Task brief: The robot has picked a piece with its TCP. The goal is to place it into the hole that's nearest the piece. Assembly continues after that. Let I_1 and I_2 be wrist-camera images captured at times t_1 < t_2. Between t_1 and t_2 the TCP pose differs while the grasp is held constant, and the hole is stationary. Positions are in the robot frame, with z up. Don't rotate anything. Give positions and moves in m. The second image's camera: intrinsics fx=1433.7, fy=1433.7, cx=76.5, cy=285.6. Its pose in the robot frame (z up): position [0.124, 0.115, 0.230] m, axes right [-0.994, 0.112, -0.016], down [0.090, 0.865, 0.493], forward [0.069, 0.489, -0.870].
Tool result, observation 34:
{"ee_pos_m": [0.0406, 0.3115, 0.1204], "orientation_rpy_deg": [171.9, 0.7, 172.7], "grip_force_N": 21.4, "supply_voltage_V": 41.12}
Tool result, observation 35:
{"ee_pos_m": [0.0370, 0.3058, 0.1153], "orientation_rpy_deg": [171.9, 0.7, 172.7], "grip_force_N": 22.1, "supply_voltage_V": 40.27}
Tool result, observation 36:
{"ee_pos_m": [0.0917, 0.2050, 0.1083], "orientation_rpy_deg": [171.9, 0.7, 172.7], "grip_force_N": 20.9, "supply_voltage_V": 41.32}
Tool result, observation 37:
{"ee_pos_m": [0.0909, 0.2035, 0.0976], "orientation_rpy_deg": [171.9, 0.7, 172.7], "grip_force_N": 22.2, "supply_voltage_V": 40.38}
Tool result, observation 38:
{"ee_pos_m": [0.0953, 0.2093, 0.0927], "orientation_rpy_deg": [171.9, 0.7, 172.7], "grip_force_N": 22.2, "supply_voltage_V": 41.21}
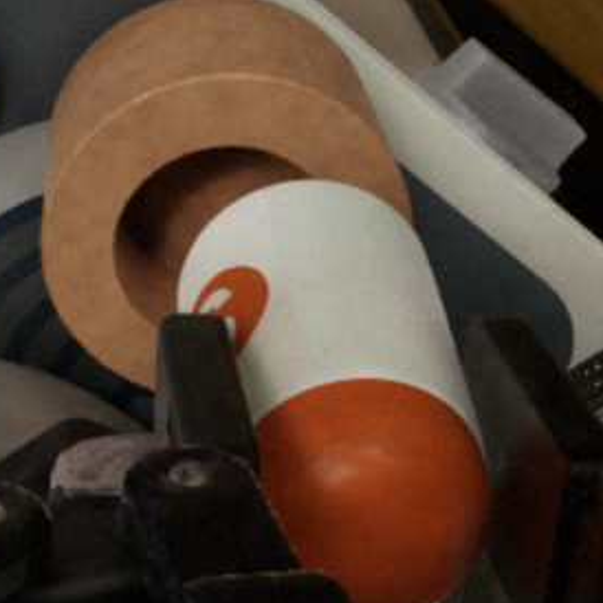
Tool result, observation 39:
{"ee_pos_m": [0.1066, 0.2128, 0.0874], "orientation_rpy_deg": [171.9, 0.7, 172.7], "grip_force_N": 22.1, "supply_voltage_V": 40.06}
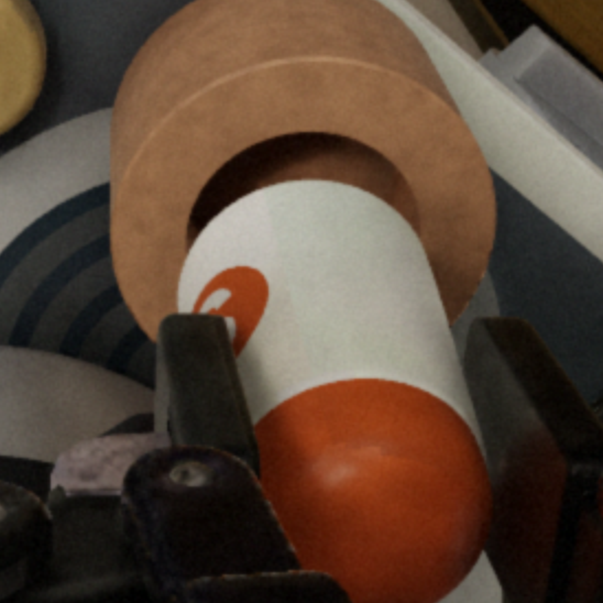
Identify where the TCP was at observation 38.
[0.0953, 0.2093, 0.0927]
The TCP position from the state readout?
[0.1066, 0.2128, 0.0874]
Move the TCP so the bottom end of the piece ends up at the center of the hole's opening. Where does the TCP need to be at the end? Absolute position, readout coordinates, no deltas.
[0.1041, 0.2160, 0.0677]
